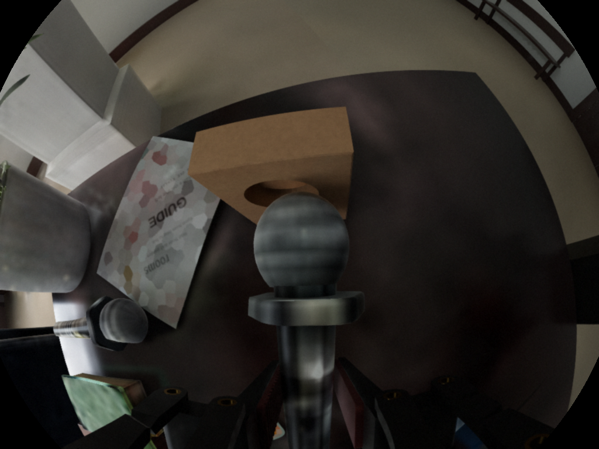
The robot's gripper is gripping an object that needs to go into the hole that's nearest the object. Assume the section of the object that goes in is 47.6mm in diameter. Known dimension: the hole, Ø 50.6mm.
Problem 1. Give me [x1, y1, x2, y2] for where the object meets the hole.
[80, 79, 450, 449]
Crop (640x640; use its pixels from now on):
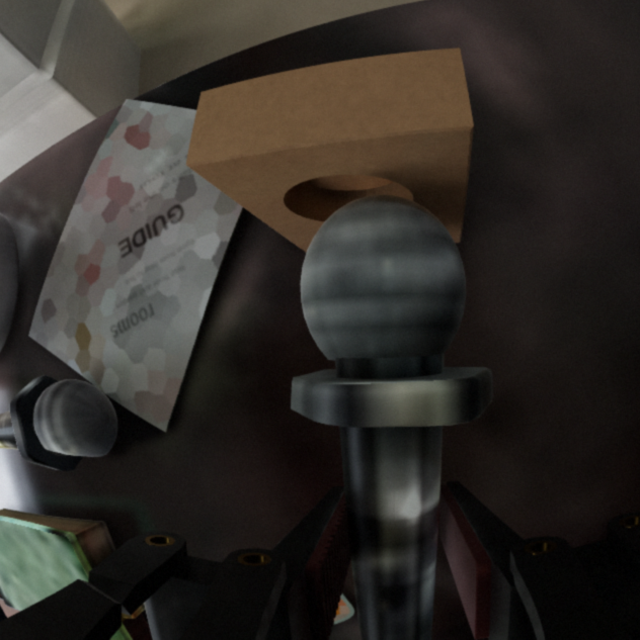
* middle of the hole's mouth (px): [348, 202]
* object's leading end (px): [380, 200]
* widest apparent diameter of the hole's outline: 130 px
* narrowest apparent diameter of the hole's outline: 48 px
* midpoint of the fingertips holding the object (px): [396, 515]
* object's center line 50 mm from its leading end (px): [384, 345]
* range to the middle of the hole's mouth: 15.3 cm
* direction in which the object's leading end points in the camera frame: [-0.03, -0.97, 0.23]
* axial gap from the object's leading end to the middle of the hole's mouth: 0.5 cm
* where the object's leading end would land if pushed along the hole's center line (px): [380, 186]

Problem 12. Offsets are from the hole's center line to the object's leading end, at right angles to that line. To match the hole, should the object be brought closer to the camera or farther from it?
Farther

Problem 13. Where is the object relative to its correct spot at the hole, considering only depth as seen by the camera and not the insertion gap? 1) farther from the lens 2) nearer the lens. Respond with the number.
2

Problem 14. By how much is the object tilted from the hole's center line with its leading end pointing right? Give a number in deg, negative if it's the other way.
0

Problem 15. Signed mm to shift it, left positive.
12 mm

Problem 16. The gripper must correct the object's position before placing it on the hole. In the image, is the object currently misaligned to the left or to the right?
To the right

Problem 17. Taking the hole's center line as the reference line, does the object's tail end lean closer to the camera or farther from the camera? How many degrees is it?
farther, 1 deg
